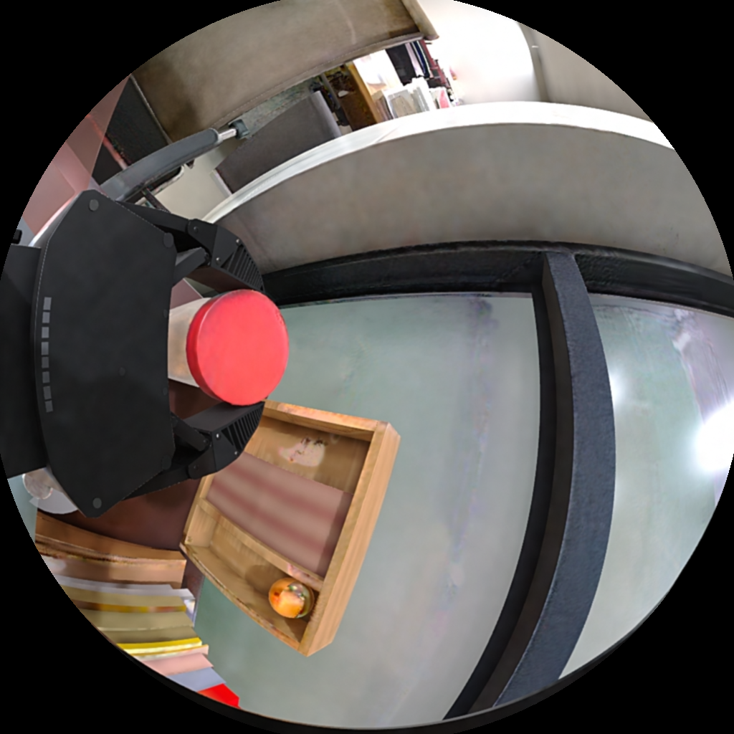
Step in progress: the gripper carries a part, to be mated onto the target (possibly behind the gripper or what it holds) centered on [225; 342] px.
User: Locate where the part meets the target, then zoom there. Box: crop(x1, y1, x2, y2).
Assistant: crop(100, 270, 300, 470)
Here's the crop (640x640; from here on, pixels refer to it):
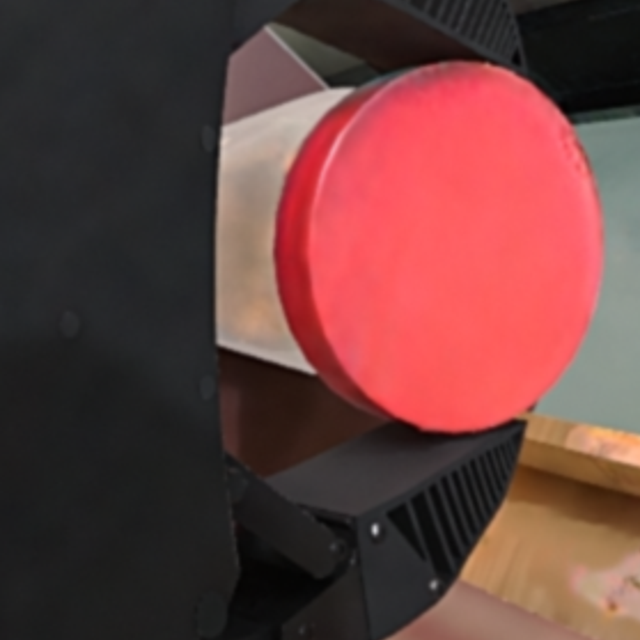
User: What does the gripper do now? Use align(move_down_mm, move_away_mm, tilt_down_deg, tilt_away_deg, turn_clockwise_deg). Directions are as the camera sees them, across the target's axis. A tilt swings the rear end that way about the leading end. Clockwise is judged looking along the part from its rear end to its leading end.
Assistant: align(-3.2, 3.9, 0, 0, 0)
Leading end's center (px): (432, 246)
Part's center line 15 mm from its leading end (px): (473, 246)
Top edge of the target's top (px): (404, 88)
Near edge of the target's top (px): (271, 232)
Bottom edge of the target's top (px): (402, 375)
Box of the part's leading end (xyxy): [272, 70, 560, 421]
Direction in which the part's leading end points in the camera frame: [-0.88, -0.06, 0.47]
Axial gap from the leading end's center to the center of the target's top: 20.3 mm
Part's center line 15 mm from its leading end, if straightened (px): (473, 246)
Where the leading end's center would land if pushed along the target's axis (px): (384, 246)
